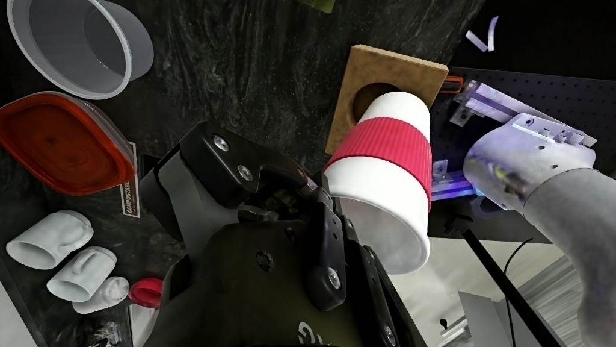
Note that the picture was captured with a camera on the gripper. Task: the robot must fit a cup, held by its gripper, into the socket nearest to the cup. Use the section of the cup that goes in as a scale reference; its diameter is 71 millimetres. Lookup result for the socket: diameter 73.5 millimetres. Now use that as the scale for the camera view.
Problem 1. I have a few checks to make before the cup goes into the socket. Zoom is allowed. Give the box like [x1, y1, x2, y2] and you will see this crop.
[260, 60, 500, 300]
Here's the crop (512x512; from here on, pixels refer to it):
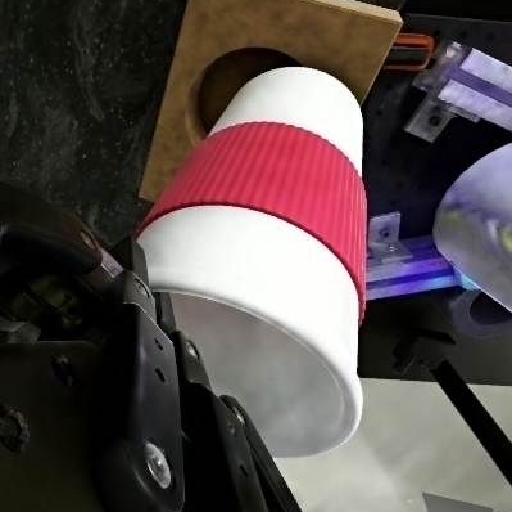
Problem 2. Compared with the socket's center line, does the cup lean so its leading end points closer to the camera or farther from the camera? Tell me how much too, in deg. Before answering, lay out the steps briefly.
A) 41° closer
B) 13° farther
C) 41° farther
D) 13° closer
Leading end at (290, 127)
50 mm back along its center line: (271, 182)
If it were straight, that would be at (278, 160)
The difference has a component of 24.1 px farther from the camera
At about 2.11 px/mm, that's 24.1 / 2.11 = 11.4 mm
Its back end leans asin(11.4 / 50) = 13° that way, so its leading end points closer to the camera
So: D
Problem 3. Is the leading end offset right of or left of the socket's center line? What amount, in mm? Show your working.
Leading end at (290, 127), socket at (249, 117)
Gap along the axis ≈ 7.7 mm
Pushed straight in, it lands at (292, 122)
Its miss has a component of 40.9 px right
Scale that way ≈ 1.87 px/mm
Offset = 40.9 / 1.87 = 21.9 mm
So: 21.9 mm right
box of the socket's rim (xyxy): [185, 47, 321, 178]
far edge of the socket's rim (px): (223, 173)
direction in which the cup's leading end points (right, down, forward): [0.42, -0.66, 0.63]
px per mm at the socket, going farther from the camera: 1.8
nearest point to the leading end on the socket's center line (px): (247, 121)
